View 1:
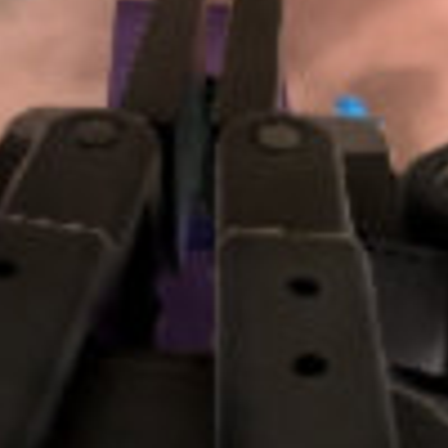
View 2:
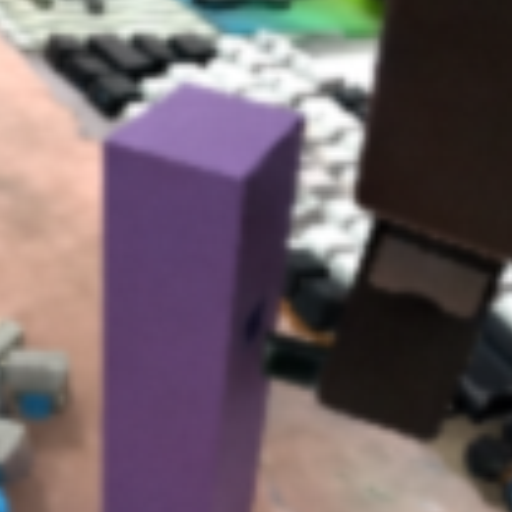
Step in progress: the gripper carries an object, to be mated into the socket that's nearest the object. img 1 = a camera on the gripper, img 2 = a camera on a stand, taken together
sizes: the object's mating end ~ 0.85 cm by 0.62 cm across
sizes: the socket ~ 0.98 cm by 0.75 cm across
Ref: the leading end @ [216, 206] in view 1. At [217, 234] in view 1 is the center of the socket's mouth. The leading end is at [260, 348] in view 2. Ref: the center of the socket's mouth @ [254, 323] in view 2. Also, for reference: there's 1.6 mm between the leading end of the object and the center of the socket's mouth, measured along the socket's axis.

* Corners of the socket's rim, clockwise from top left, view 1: [181, 216], [249, 219], [253, 253], [182, 250]
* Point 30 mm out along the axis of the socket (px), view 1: [233, 60]
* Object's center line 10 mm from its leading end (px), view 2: [313, 365]
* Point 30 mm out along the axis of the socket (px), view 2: [419, 372]
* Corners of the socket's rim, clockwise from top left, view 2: [266, 292], [261, 328], [242, 355], [246, 319]
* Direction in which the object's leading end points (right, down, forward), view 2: [-0.95, -0.31, 0.03]
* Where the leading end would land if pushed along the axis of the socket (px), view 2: [251, 345]
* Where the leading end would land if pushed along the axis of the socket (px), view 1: [216, 214]

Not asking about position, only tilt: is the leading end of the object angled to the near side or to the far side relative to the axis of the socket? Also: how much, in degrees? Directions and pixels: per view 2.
Near side, 3°

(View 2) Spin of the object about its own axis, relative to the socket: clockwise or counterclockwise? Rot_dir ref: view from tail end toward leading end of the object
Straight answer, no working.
Clockwise

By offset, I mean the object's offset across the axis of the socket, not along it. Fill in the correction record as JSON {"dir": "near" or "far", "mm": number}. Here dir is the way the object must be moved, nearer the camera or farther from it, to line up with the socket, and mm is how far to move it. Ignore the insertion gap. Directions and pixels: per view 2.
{"dir": "near", "mm": 2.6}

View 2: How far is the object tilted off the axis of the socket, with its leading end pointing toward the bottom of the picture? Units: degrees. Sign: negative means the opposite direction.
-2

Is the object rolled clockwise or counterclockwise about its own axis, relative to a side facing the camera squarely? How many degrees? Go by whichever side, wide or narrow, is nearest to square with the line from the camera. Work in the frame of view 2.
Can't tell exactly from this view: somewhere between 8° counterclockwise and 56° counterclockwise. A closer look or another angle would help.
